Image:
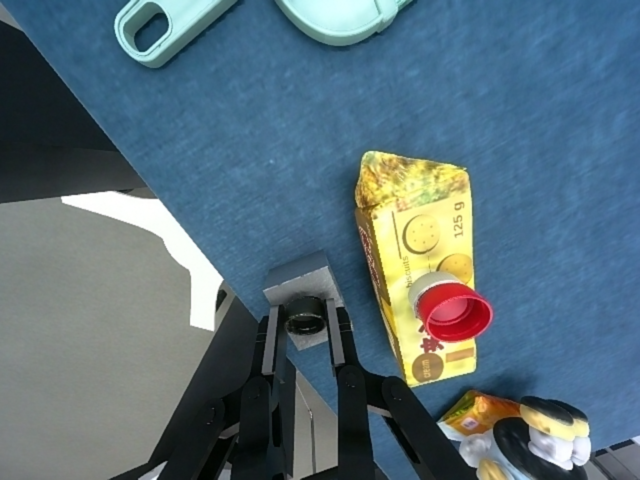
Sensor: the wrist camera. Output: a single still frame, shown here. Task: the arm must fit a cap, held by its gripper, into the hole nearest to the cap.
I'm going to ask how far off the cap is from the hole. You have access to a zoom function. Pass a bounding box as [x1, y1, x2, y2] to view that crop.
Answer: [260, 250, 360, 350]
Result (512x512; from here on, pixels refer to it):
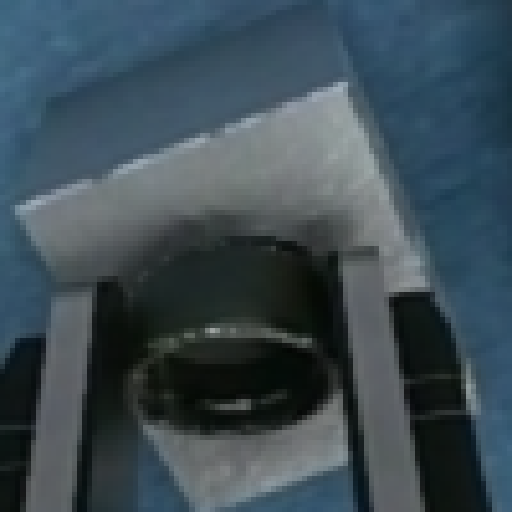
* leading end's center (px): (230, 298)
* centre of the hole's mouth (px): (245, 318)
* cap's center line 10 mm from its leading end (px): (232, 372)
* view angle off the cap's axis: 59°
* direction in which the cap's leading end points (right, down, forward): [-0.08, -0.63, 0.77]
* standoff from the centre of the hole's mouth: 5.8 mm
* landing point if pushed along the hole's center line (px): (229, 269)
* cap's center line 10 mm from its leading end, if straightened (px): (231, 355)
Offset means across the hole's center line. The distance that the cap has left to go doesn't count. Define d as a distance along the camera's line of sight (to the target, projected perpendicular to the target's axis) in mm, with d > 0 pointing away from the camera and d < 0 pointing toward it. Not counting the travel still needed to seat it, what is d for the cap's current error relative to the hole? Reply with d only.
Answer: -8.6
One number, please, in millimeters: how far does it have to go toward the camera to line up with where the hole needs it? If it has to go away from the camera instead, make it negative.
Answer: -8.6 mm
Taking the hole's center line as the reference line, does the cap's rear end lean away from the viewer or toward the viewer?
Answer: away
